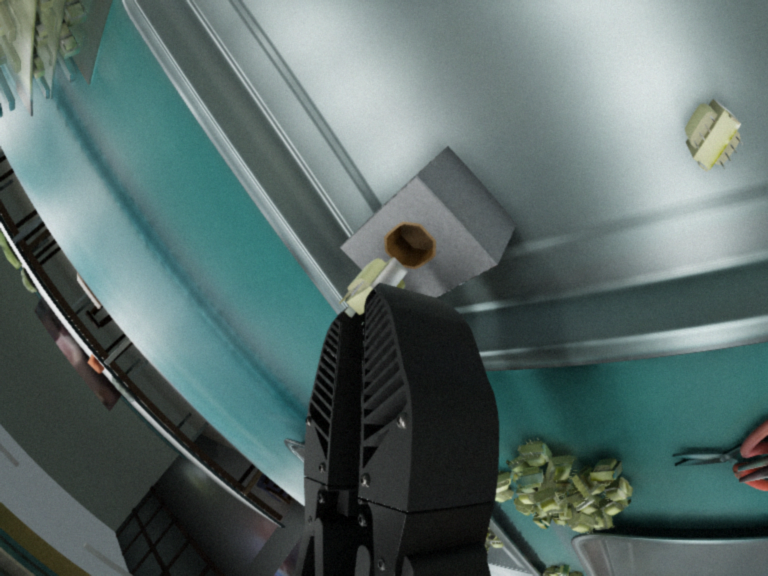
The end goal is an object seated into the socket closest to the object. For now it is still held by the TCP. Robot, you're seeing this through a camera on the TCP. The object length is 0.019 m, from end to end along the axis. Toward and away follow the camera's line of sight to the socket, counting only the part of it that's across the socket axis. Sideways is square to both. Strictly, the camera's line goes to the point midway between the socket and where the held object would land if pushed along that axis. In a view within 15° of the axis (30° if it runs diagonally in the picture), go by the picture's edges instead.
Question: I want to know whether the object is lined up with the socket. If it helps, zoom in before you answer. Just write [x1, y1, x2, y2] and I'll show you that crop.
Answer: [300, 170, 450, 320]
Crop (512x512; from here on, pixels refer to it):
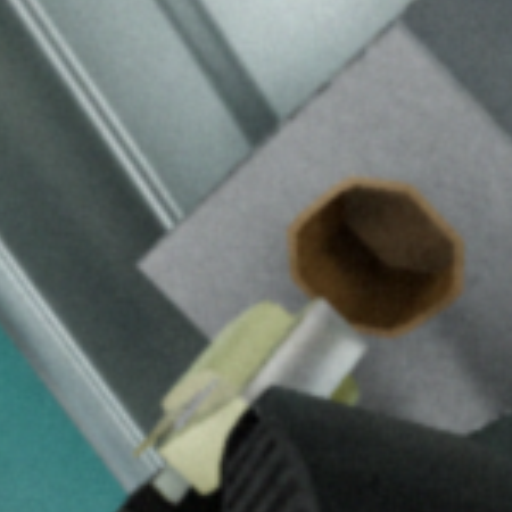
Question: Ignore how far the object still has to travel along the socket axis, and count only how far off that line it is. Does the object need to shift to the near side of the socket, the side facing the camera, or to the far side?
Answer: near
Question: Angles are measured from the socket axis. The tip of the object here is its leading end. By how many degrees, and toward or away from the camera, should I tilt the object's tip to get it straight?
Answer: 5.1 degrees, away from the camera.
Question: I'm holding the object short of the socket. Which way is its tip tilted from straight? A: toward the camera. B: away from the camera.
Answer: A
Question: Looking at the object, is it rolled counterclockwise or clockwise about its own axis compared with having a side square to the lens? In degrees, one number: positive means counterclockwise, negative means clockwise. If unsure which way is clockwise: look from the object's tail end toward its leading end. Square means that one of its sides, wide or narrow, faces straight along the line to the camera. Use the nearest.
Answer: -10.7
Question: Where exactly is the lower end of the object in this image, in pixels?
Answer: (299, 350)
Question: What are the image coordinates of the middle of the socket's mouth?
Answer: (372, 260)
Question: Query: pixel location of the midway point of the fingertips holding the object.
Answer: (309, 446)
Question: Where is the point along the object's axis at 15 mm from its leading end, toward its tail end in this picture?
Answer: (216, 453)
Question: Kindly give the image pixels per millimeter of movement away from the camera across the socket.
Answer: 6.8
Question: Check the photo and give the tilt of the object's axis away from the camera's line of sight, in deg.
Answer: 54.4°
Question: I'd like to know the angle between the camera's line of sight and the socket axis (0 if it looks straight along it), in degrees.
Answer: 44.4°
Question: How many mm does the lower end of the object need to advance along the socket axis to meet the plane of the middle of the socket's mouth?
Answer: 14.6 mm
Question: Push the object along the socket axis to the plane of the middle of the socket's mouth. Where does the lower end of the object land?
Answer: (365, 268)
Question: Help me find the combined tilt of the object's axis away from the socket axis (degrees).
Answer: 5.1°
